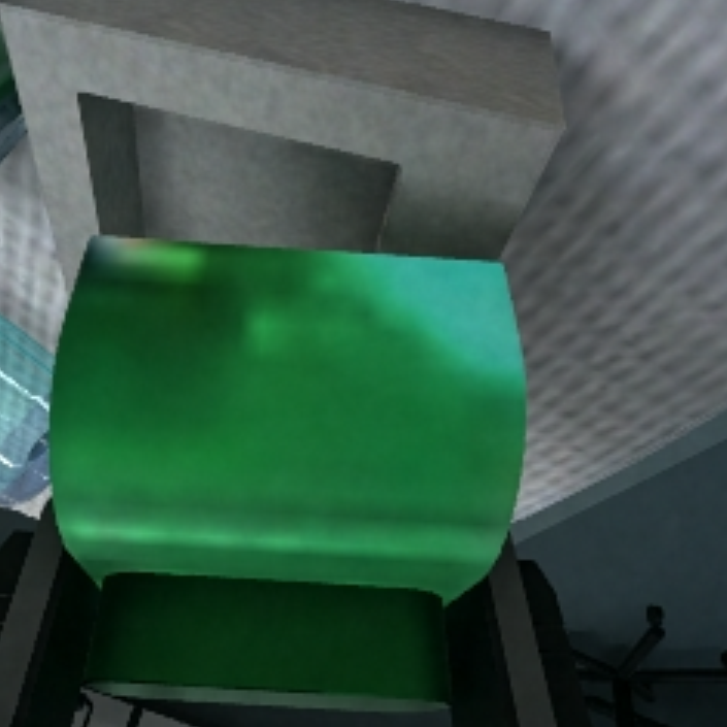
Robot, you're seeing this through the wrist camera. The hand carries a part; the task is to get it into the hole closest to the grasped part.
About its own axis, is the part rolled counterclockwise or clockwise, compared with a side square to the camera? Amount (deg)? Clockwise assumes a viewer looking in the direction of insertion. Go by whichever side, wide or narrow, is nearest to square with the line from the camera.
Clockwise, 1.6°
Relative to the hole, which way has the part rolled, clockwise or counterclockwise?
Counterclockwise
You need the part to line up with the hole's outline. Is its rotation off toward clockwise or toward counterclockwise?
It's off toward counterclockwise.
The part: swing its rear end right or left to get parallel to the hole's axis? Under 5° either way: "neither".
Left
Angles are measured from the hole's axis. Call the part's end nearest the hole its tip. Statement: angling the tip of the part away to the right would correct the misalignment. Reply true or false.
true
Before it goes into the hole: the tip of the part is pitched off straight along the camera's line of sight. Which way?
Toward the lens
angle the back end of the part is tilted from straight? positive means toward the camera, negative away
-4.2°
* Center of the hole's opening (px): [229, 266]
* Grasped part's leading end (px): [285, 371]
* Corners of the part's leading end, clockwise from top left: [86, 234], [506, 262], [405, 454], [149, 438]
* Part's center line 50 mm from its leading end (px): [271, 644]
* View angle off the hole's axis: 40.1°
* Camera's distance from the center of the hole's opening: 13.5 cm
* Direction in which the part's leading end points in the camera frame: [0.05, -0.86, 0.51]
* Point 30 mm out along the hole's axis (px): [185, 355]
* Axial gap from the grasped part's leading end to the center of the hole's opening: 28.6 mm
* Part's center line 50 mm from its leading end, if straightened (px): [203, 621]
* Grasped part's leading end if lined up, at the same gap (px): [187, 351]
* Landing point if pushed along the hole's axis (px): [314, 282]
